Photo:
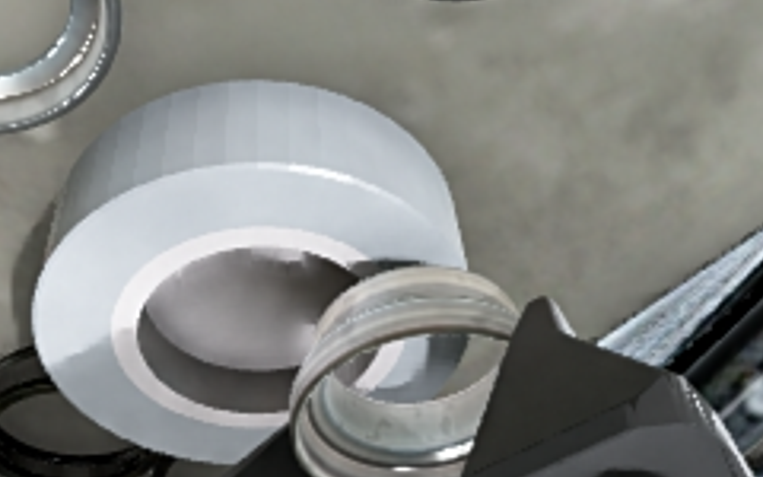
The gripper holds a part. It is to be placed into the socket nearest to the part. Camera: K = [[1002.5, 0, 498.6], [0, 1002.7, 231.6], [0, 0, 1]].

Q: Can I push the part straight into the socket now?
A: No. Shift the part 25.2 mm to the left and 6.7 mm further from the camera. Then guide it straight in.
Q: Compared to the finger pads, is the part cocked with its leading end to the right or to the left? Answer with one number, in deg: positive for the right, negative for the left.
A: 0
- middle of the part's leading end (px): (418, 341)
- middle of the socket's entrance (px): (263, 336)
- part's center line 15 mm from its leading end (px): (429, 413)
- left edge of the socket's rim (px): (138, 347)
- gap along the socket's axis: 10.5 mm
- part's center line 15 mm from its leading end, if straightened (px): (429, 413)
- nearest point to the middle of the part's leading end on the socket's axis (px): (263, 383)
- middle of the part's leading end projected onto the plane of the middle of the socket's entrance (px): (411, 296)
